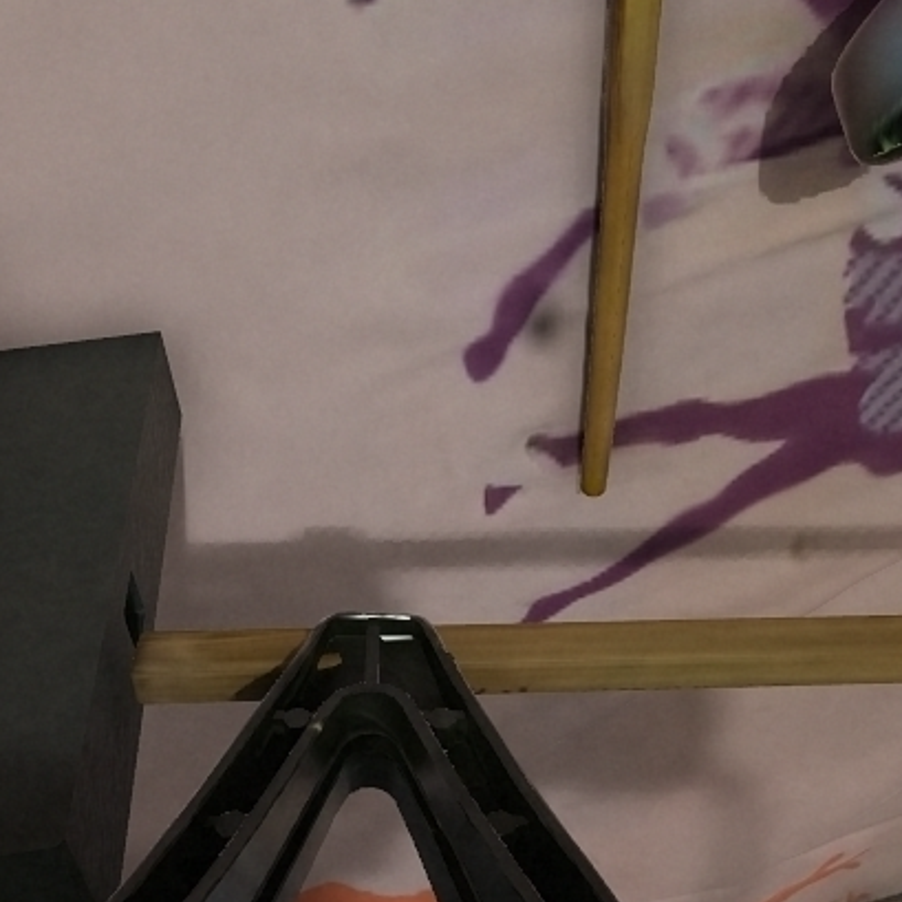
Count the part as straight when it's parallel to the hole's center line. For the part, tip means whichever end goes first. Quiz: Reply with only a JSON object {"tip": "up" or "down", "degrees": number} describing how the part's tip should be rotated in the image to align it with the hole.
{"tip": "down", "degrees": 7}

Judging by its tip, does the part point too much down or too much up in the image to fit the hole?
up

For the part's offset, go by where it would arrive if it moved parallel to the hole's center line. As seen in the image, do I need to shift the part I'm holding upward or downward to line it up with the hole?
upward

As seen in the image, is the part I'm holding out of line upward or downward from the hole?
downward

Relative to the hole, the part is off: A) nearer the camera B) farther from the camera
A

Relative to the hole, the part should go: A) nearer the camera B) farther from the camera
B

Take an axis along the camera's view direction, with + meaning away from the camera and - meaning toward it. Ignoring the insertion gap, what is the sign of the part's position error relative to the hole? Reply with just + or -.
-
